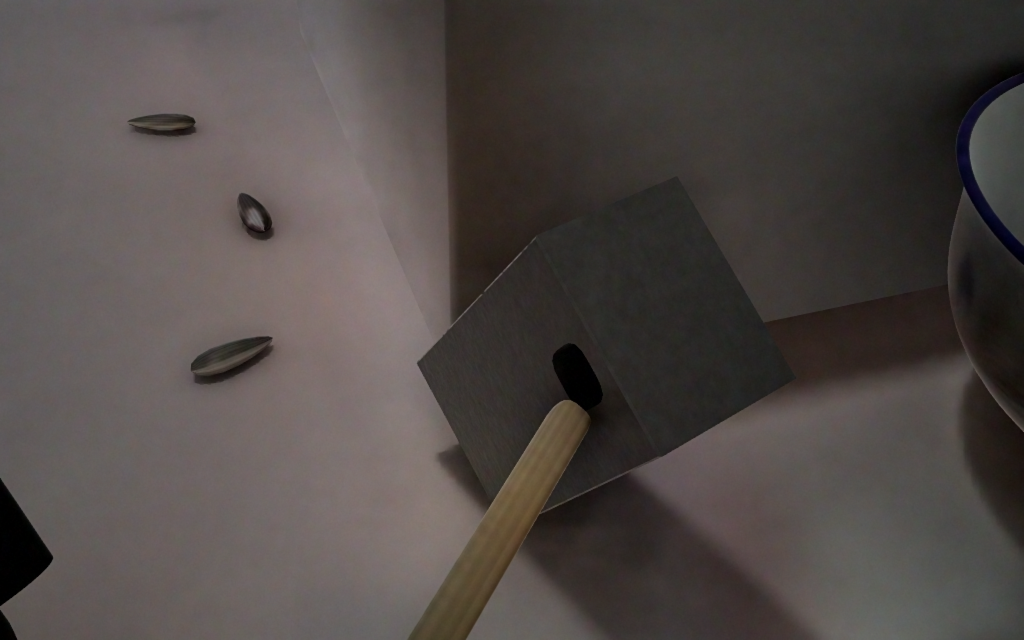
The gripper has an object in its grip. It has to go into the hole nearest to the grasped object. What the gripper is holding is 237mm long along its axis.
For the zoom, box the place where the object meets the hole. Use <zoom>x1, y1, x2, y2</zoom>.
<zoom>430, 300, 660, 530</zoom>
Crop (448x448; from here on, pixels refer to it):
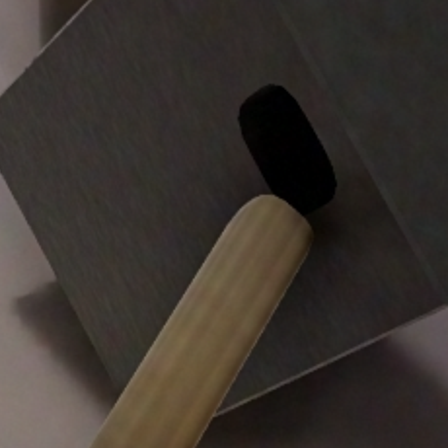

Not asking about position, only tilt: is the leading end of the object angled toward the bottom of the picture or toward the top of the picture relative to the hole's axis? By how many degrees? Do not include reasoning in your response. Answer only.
up, 24 degrees

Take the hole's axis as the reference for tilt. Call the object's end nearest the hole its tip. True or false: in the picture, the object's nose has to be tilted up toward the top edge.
False

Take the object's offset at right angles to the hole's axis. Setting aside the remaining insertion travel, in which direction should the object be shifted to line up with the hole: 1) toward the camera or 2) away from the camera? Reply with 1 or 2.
1

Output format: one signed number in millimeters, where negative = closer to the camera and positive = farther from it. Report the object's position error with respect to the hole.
2.6

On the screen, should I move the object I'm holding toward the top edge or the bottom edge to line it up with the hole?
top

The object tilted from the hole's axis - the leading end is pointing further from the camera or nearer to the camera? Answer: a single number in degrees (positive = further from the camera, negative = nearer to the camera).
+14

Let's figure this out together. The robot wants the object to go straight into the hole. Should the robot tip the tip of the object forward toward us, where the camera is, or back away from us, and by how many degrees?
Forward toward us, 14 degrees.
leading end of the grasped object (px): (280, 217)
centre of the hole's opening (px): (286, 150)
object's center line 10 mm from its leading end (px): (233, 295)
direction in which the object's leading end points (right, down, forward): [0.44, -0.62, 0.65]
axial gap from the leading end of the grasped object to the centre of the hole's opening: 2.2 mm
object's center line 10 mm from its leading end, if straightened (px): (192, 264)
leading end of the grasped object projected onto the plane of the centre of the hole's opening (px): (299, 207)
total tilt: 27 degrees
